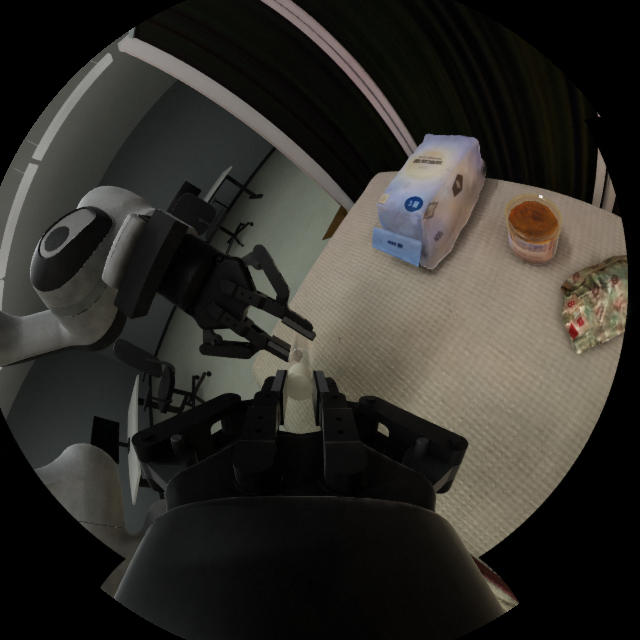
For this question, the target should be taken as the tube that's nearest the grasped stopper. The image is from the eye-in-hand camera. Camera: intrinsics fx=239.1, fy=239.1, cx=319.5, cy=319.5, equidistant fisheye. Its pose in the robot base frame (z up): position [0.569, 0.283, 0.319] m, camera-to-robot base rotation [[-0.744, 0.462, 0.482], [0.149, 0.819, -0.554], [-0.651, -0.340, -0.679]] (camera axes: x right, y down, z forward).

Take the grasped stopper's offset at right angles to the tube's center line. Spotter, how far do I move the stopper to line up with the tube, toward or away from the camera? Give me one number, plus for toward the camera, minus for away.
+6.5 mm
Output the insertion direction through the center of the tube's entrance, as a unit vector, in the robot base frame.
[0.46, -0.67, -0.58]
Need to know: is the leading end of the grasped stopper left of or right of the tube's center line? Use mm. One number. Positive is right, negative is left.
-0.4
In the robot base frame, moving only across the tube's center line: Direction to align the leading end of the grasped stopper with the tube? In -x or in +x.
-x
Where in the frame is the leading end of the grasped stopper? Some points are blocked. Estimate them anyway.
(299, 372)
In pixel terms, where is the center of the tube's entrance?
(300, 359)
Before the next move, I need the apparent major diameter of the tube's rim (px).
21 px
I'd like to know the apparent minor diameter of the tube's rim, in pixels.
20 px
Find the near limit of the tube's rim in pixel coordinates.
(301, 349)
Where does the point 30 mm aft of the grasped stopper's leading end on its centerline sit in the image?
(299, 388)
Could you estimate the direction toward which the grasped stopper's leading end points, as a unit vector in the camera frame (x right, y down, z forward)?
[-0.07, -0.15, 0.99]
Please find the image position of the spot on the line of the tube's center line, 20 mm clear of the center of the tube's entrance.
(300, 368)
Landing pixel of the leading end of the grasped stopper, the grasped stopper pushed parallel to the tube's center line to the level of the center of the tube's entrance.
(299, 367)
